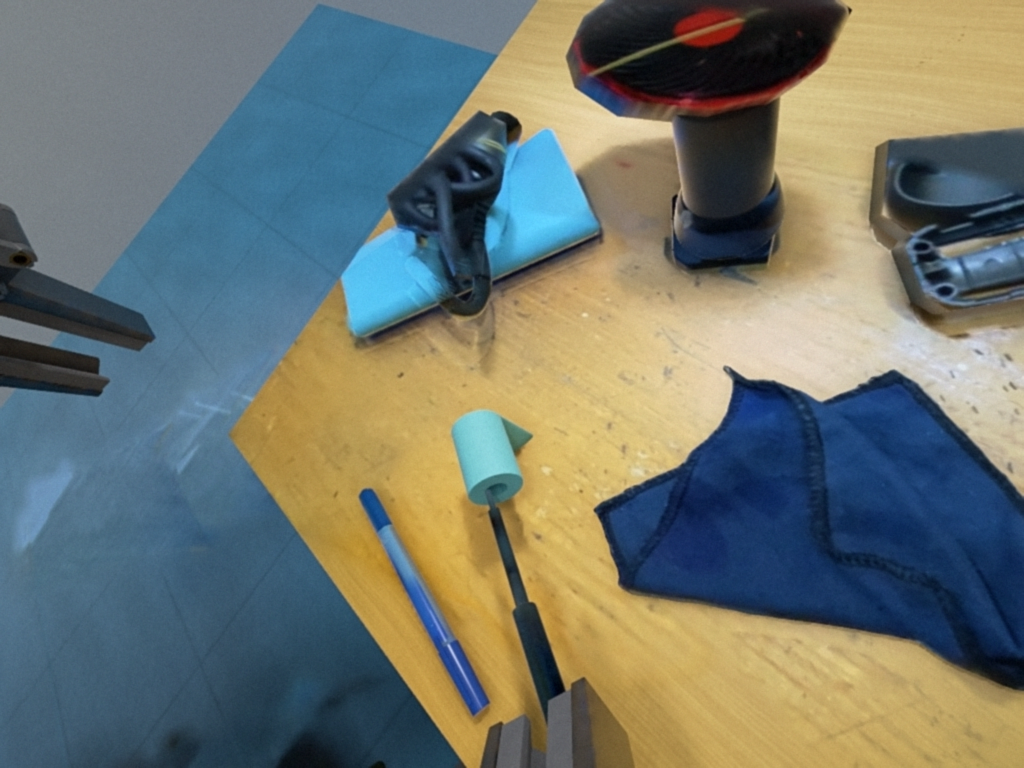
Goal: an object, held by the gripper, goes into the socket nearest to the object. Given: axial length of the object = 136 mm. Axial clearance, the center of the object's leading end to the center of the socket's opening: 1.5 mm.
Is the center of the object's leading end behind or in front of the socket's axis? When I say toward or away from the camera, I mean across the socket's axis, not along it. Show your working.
Leading end at [487, 490], socket at [496, 489]
Gap along the axis ≈ 1.5 mm
Pushed straight in, it lands at [486, 487]
Its miss has a component of 5.1 px toward the viewer
Scale that way ≈ 1.24 px/mm
Offset = 5.1 / 1.24 = 4.1 mm
Answer: In front
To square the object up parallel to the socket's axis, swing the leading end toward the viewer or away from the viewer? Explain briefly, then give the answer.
If it were straight, the object would be seen about 61° from end-on
It's seen about 58° from end-on
Its back end leans 61 - 58 = 3° toward the viewer, so its leading end points away from the viewer
Answer: Toward
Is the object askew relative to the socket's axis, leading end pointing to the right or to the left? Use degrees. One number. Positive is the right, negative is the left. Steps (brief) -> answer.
Leading end at [487, 490]
50 mm back along its center line: [529, 618]
If it were straight, that would be at [526, 622]
The difference has a component of 3.1 px to the right
At about 3.12 px/mm, that's 3.1 / 3.12 = 1.0 mm
Its back end leans asin(1.0 / 50) = 1° that way, so its leading end points to the left
Answer: -1
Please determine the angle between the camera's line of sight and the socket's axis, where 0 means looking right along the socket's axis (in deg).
61 degrees
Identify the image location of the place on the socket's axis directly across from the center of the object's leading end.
[497, 493]
